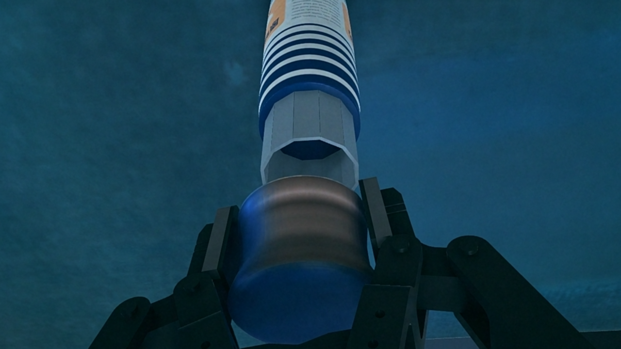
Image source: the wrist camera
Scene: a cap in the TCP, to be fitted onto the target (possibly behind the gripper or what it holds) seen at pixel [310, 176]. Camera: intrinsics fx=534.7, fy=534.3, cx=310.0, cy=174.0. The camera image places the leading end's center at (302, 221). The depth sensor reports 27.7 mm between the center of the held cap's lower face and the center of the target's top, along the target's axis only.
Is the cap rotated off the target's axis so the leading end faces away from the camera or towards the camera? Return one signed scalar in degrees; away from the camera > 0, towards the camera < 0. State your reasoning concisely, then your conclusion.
Leading end at (302, 221)
30 mm back along its center line: (305, 290)
If it were straight, that would be at (302, 287)
The difference has a component of 3.9 px away from the camera
At about 1.96 px/mm, that's 3.9 / 1.96 = 2.0 mm
Its tail end leans asin(2.0 / 30) = 4° that way, so its leading end points towards the camera
Answer: -4
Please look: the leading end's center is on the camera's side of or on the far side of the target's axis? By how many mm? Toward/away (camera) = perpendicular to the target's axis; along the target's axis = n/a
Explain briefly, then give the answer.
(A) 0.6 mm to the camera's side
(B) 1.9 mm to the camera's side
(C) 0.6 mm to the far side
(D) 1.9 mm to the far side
Leading end at (302, 221), target at (310, 176)
Gap along the axis ≈ 27.7 mm
Pushed straight on, it lands at (302, 173)
Its miss has a component of 3.5 px towards the camera
Scale that way ≈ 1.89 px/mm
Offset = 3.5 / 1.89 = 1.9 mm
Answer: B
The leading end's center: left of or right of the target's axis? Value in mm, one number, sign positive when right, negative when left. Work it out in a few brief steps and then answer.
Leading end at (302, 221), target at (310, 176)
Gap along the axis ≈ 27.7 mm
Pushed straight on, it lands at (302, 173)
Its miss has a component of 7.3 px left
Scale that way ≈ 2.46 px/mm
Offset = 7.3 / 2.46 = 3.0 mm
Answer: -3.0
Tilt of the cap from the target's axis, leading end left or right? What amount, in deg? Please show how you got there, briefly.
Leading end at (302, 221)
30 mm back along its center line: (305, 290)
If it were straight, that would be at (302, 287)
The difference has a component of 3.3 px right
At about 3.1 px/mm, that's 3.3 / 3.1 = 1.1 mm
Its tail end leans asin(1.1 / 30) = 2° that way, so its leading end points left
Answer: Left, 2°
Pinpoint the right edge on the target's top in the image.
(360, 176)
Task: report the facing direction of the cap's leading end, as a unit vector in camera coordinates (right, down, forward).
[-0.04, -0.69, 0.72]
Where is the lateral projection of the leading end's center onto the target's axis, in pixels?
(310, 225)
